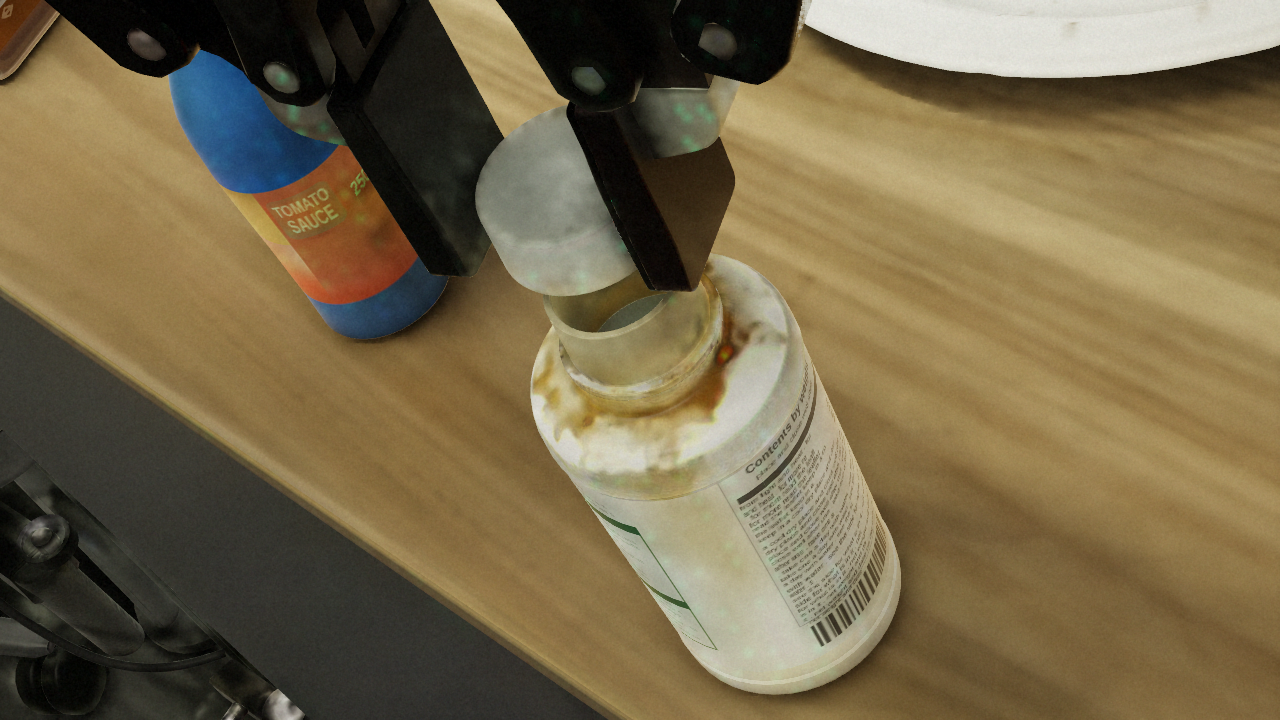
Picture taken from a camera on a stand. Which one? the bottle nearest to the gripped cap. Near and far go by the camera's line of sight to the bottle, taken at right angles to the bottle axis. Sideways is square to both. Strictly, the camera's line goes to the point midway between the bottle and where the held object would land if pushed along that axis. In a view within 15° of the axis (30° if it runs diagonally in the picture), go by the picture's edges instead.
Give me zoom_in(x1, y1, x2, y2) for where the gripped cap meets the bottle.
zoom_in(440, 80, 740, 380)
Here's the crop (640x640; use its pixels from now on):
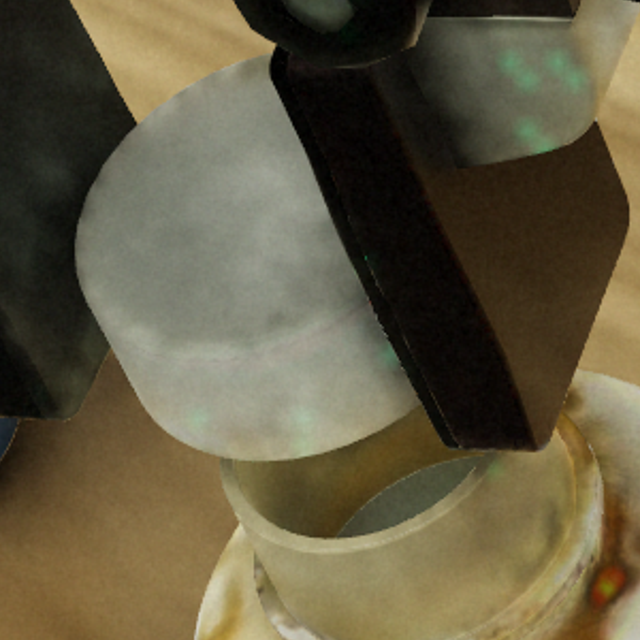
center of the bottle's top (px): (366, 422)
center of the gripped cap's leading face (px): (317, 303)
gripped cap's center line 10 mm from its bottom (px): (263, 206)
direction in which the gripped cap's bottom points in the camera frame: [0.33, 0.58, 0.75]
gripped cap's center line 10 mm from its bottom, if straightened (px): (264, 206)
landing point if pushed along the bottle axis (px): (342, 350)
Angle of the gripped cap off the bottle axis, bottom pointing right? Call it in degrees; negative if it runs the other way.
0.1
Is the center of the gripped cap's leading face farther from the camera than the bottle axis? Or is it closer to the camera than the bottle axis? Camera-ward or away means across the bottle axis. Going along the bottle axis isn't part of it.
farther
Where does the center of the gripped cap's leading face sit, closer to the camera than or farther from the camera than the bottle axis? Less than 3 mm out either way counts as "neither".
farther
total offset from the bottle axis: 7 mm
